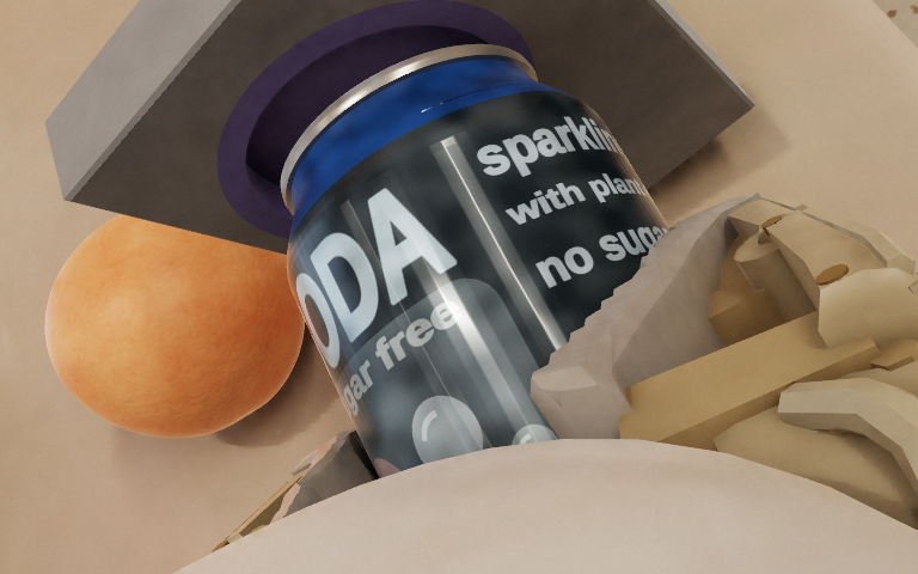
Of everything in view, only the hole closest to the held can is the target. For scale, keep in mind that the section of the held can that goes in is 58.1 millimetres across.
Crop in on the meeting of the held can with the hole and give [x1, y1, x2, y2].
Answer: [150, 0, 640, 490]
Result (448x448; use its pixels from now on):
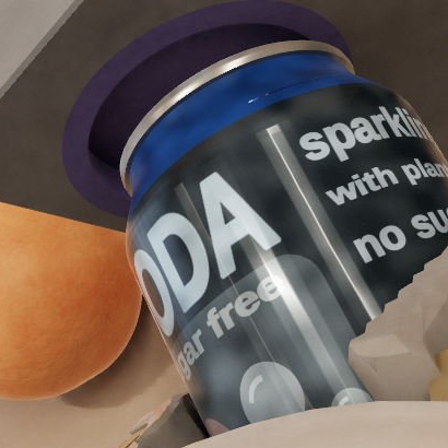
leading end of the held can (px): (238, 127)
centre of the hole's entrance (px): (214, 125)
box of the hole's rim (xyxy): [88, 23, 330, 206]
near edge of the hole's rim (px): (172, 43)
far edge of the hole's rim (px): (246, 187)
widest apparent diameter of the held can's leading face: 257 px
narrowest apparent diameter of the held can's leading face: 122 px
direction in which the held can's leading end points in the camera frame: [-0.44, -0.85, 0.30]
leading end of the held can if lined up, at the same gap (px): (233, 163)
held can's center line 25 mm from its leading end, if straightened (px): (284, 218)
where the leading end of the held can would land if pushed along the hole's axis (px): (219, 89)
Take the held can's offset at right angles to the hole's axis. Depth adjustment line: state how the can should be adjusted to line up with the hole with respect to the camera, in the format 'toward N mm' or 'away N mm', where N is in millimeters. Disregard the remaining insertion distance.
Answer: away 11 mm
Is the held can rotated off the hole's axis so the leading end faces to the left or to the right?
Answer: left
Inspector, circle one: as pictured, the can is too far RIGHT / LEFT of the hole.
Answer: Right
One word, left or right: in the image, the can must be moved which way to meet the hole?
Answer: left
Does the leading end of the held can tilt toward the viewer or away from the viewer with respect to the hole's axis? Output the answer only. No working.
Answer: toward
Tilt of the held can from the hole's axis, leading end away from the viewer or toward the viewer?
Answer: toward
